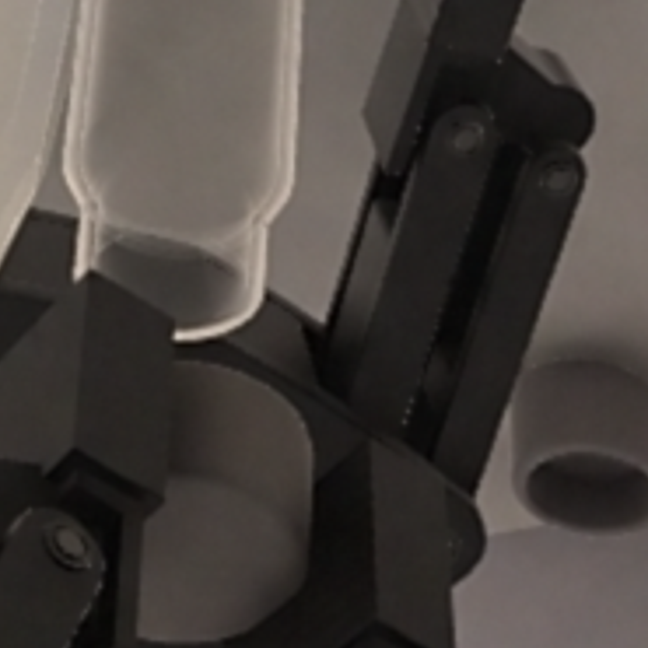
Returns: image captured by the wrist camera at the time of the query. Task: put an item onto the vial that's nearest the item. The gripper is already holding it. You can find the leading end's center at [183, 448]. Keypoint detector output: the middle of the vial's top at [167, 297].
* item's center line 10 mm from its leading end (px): [174, 542]
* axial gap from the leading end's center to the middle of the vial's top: 18.1 mm
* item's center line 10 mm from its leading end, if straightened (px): [175, 557]
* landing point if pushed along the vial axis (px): [197, 264]
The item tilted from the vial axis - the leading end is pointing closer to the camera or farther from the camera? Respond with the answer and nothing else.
farther
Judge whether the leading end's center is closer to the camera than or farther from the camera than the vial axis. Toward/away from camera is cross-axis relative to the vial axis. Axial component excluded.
closer
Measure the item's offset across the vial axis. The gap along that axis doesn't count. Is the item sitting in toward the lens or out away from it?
in
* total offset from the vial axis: 5.5 mm
